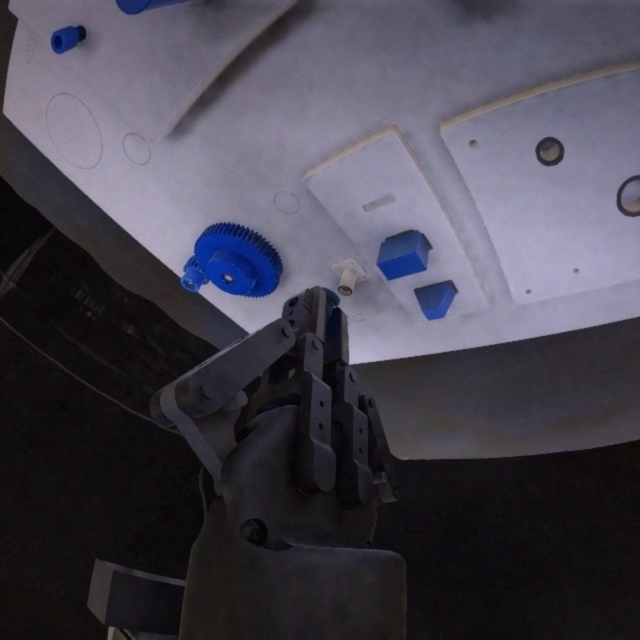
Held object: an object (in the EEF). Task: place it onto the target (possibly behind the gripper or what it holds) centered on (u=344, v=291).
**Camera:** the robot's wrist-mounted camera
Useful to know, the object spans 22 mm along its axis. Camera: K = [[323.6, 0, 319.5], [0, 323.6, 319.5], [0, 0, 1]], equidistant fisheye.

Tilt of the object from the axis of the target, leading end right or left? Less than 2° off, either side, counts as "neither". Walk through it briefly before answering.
Leading end at (329, 294)
10 mm back along its center line: (320, 308)
If it were straight, that would be at (325, 308)
The difference has a component of 4.3 px left
At about 1.81 px/mm, that's 4.3 / 1.81 = 2.4 mm
Its rear end leans asin(2.4 / 10) = 14° that way, so its leading end points right
Answer: right
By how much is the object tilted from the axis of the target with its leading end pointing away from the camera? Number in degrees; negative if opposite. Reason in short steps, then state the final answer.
Leading end at (329, 294)
10 mm back along its center line: (320, 308)
If it were straight, that would be at (325, 308)
The difference has a component of 2.8 px away from the camera
At about 1.03 px/mm, that's 2.8 / 1.03 = 2.7 mm
Its rear end leans asin(2.7 / 10) = 16° that way, so its leading end points towards the camera
Answer: -16
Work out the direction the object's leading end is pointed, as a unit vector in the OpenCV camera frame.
[0.52, -0.81, 0.27]
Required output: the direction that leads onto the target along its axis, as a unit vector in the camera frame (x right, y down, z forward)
[0.27, -0.80, 0.54]
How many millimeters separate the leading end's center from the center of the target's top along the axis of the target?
5.2 mm
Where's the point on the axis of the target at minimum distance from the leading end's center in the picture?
(342, 298)
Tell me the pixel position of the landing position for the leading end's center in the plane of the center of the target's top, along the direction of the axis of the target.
(332, 287)
